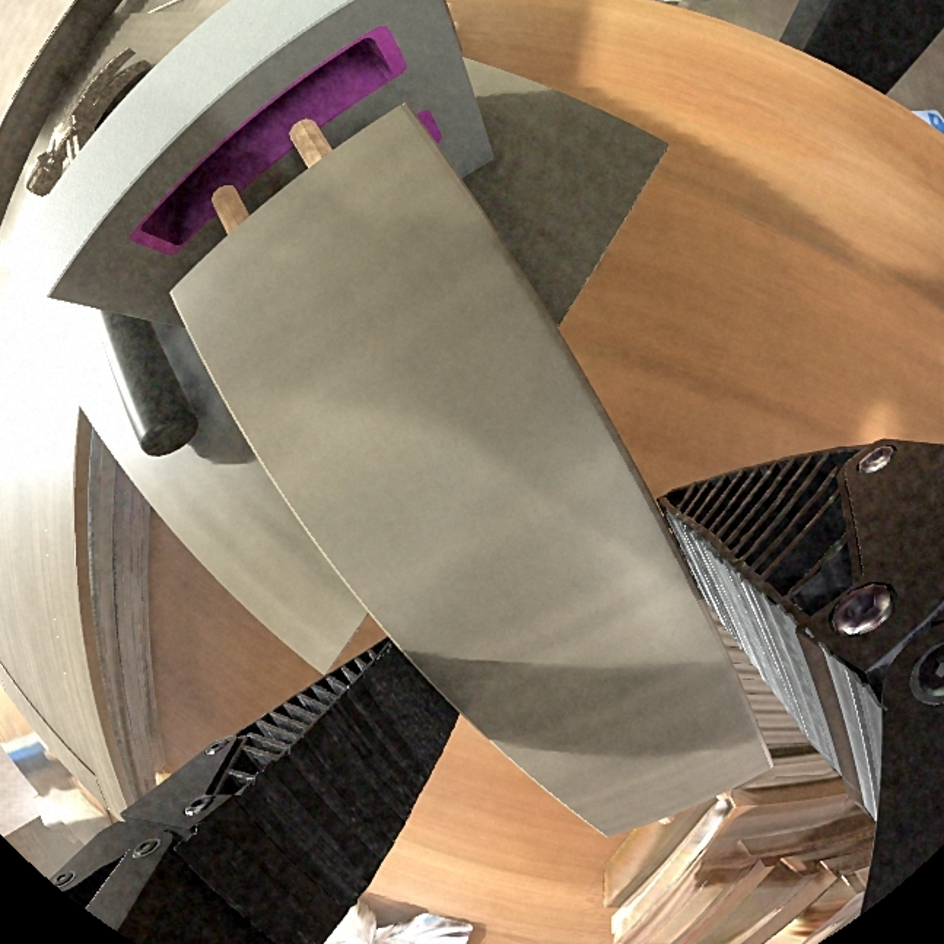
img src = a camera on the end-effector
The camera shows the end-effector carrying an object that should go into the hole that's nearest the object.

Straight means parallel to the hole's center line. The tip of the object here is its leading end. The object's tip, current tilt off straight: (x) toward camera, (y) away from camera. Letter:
x
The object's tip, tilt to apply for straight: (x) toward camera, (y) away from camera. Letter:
y
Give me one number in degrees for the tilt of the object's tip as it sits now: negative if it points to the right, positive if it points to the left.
+3°
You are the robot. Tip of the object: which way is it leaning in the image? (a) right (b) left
b
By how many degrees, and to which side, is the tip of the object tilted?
3° to the left
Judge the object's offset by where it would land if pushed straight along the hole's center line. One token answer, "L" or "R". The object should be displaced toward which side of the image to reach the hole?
R
